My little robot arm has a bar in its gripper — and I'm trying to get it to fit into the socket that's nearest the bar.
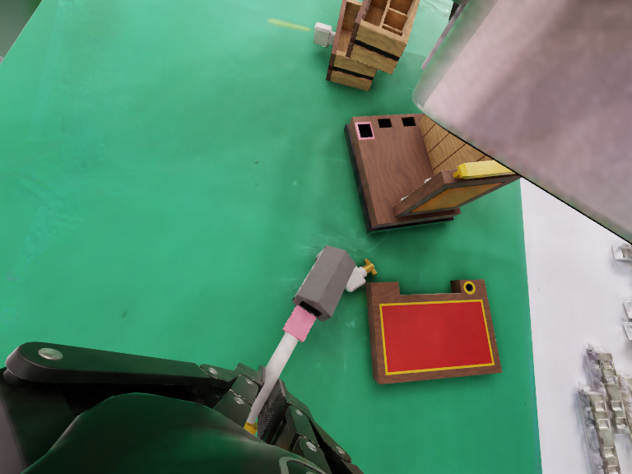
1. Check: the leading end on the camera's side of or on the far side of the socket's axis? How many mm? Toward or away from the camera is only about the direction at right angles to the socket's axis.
camera's side, 0.6 mm
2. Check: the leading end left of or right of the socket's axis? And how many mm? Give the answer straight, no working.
left, 2.1 mm
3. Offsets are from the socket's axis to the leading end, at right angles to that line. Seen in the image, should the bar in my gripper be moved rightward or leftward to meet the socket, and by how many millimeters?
Rightward, 2.1 mm
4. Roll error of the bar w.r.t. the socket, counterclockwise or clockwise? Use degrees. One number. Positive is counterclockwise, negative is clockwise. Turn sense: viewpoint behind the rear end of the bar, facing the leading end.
4.1
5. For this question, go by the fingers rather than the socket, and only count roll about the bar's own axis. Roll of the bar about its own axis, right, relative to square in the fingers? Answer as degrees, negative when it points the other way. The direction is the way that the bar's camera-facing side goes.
-4.0
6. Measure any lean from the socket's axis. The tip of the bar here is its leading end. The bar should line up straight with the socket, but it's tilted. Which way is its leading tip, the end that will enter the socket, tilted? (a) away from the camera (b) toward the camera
b
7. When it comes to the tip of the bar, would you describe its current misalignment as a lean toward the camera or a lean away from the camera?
Toward
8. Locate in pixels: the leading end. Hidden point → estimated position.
x=305, y=311
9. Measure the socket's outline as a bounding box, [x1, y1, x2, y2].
[298, 300, 323, 317]
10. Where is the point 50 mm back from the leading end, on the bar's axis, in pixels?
x=264, y=386
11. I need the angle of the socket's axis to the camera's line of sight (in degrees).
70.3 degrees
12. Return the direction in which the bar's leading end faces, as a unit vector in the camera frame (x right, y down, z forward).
[0.48, -0.76, 0.43]
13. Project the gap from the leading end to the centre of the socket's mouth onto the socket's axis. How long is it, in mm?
3.7 mm
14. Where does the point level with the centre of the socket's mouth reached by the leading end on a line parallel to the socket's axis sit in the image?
x=308, y=307
